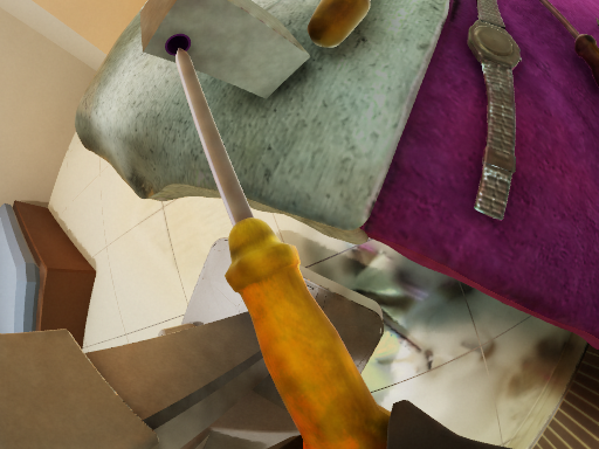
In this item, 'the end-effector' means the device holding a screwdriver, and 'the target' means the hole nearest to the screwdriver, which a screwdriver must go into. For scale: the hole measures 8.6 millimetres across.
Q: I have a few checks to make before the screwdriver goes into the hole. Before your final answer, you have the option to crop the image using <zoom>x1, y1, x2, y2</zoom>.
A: <zoom>120, 0, 240, 120</zoom>
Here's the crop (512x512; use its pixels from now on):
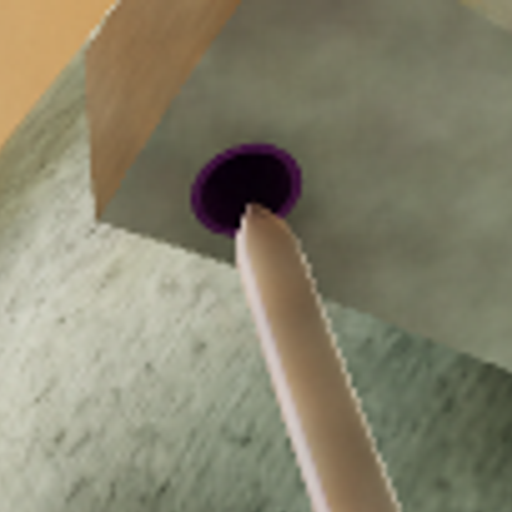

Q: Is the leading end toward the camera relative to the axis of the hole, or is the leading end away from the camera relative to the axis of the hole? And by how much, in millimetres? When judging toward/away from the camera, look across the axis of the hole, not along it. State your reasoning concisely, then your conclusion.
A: Leading end at [253, 207], hole at [246, 190]
Gap along the axis ≈ 11.9 mm
Pushed straight in, it lands at [235, 148]
Its miss has a component of 43.7 px toward the camera
Scale that way ≈ 8.73 px/mm
Offset = 43.7 / 8.73 = 5.0 mm
So: toward, 5.0 mm

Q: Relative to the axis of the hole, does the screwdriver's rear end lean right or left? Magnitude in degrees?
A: 0 deg
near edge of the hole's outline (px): [236, 154]
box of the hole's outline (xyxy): [200, 151, 292, 228]
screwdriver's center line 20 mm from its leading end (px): [296, 341]
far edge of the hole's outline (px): [257, 225]
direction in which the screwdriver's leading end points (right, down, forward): [-0.42, -0.87, 0.23]
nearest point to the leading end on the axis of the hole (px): [265, 252]
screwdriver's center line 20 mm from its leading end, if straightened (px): [293, 337]
